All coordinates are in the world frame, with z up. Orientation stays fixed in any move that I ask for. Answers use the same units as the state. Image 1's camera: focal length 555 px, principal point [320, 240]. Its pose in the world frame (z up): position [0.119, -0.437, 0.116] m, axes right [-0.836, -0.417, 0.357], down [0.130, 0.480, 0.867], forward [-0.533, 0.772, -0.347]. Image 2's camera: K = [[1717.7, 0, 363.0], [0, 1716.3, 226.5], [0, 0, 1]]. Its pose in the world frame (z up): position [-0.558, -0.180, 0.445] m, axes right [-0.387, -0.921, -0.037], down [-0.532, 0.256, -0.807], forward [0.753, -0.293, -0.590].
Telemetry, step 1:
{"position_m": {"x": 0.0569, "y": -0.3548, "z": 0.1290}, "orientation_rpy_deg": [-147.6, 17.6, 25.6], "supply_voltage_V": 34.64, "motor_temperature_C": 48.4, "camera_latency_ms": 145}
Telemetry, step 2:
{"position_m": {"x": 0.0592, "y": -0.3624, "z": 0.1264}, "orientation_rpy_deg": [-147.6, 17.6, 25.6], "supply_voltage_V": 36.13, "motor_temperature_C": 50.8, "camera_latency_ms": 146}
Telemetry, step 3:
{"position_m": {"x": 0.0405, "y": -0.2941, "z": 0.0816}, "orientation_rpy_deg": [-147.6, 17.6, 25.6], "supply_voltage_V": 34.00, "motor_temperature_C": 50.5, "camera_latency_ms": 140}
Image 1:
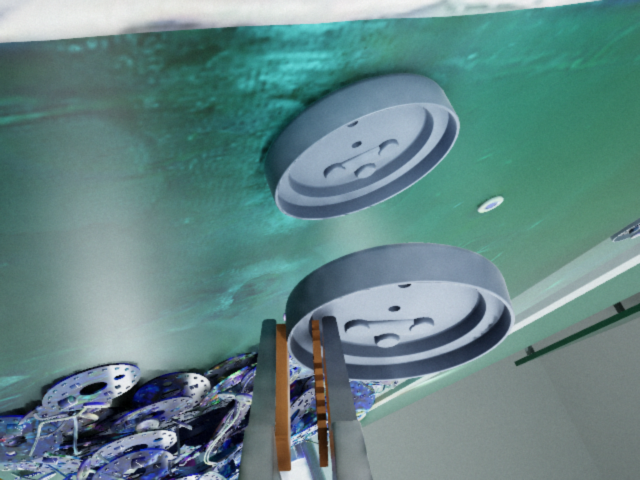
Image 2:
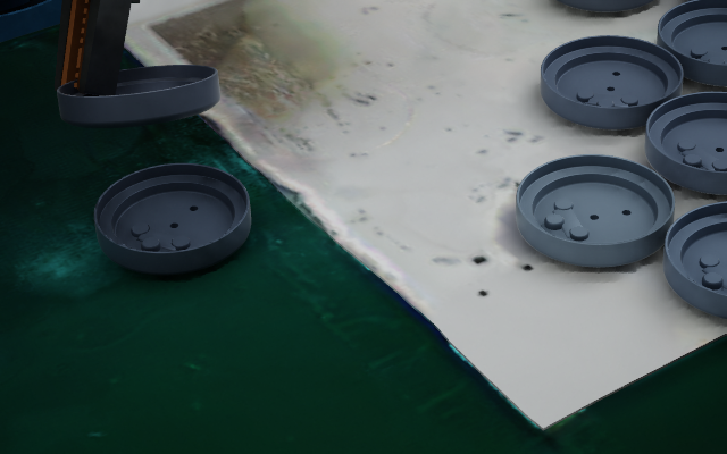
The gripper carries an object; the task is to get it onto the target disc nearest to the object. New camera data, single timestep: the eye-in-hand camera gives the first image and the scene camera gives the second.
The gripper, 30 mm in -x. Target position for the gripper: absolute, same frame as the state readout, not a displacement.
{"x": 0.0105, "y": -0.2941, "z": 0.0816}

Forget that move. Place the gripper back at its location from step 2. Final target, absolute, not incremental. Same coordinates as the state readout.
{"x": 0.0592, "y": -0.3624, "z": 0.1264}

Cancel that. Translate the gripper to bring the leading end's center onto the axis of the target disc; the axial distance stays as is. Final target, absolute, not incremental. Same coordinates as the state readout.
{"x": 0.0323, "y": -0.2994, "z": 0.0816}
